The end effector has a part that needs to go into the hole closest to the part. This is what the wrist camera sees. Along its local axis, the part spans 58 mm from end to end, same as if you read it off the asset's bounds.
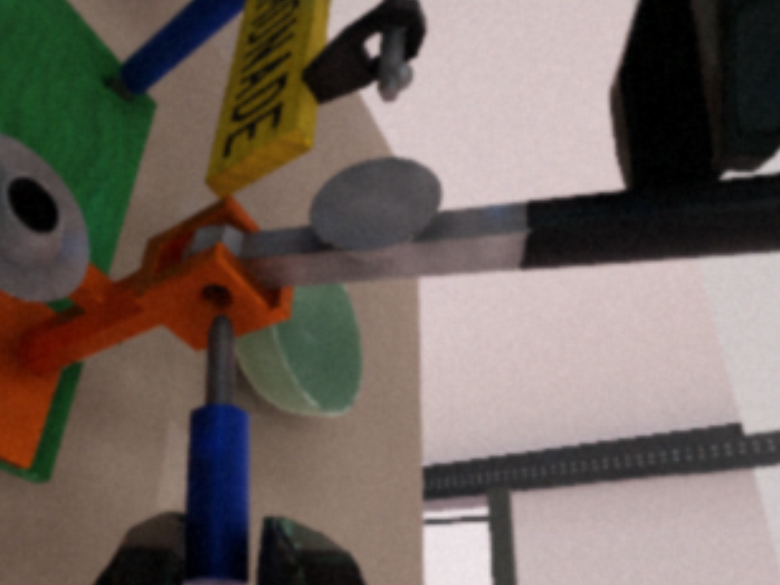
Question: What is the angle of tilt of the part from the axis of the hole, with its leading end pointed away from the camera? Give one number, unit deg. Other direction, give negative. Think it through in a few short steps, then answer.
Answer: If it were straight, the part would be seen about 54° from end-on
It's seen about 54° from end-on
Its tail end leans 54 - 54 = 0°
Final answer: 0

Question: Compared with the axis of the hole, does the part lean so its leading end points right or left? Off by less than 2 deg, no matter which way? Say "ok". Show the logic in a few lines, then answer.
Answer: Leading end at [221, 318]
50 mm back along its center line: [216, 539]
If it were straight, that would be at [180, 535]
The difference has a component of 35.2 px right
At about 5.31 px/mm, that's 35.2 / 5.31 = 6.6 mm
Its tail end leans asin(6.6 / 50) = 8° that way, so its leading end points left
Final answer: Left

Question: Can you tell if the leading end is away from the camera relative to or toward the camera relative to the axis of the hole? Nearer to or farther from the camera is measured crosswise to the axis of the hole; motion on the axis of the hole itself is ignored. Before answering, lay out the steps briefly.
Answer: Leading end at [221, 318], hole at [215, 296]
Gap along the axis ≈ 2.3 mm
Pushed straight in, it lands at [223, 310]
Its miss has a component of 11.5 px away from the camera
Scale that way ≈ 2.85 px/mm
Offset = 11.5 / 2.85 = 4.0 mm
Final answer: Away

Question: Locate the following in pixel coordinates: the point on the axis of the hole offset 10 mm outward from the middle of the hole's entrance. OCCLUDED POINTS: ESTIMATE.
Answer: [208, 334]

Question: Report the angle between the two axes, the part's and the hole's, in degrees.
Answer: 8 deg
